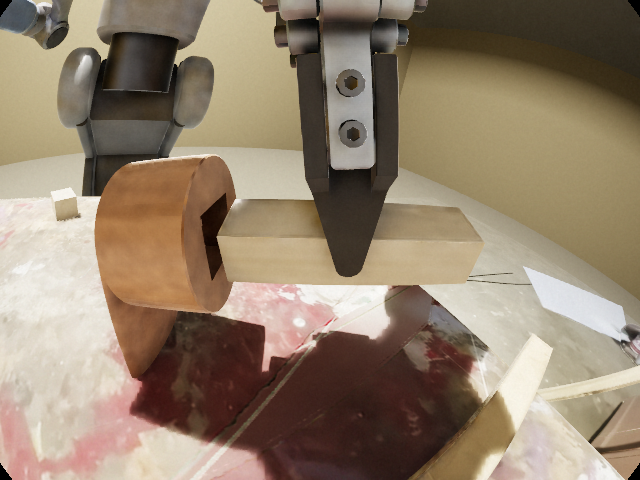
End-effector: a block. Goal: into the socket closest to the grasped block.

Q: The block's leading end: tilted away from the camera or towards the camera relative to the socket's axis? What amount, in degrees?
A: 0°

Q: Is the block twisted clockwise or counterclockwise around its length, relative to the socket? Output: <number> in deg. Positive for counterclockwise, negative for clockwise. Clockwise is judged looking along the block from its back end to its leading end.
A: 12

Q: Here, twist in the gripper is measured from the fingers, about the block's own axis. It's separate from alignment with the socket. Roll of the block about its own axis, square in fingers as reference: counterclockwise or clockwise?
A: Counterclockwise

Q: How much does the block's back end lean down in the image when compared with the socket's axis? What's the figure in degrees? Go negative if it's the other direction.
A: 1

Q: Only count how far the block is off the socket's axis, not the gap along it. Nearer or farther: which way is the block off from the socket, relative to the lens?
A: Nearer

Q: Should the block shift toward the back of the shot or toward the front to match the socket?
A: Toward the back

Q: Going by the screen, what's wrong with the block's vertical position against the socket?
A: It's low

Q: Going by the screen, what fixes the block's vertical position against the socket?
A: Bring it higher
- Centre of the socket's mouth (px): (218, 233)
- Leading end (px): (230, 238)
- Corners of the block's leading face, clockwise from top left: (235, 198), (241, 240), (227, 281), (216, 236)
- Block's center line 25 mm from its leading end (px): (303, 240)
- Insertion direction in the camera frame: [-1.00, -0.01, -0.03]
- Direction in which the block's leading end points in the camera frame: [-1.00, -0.02, -0.03]
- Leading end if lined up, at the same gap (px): (234, 233)
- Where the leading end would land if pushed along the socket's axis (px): (213, 238)
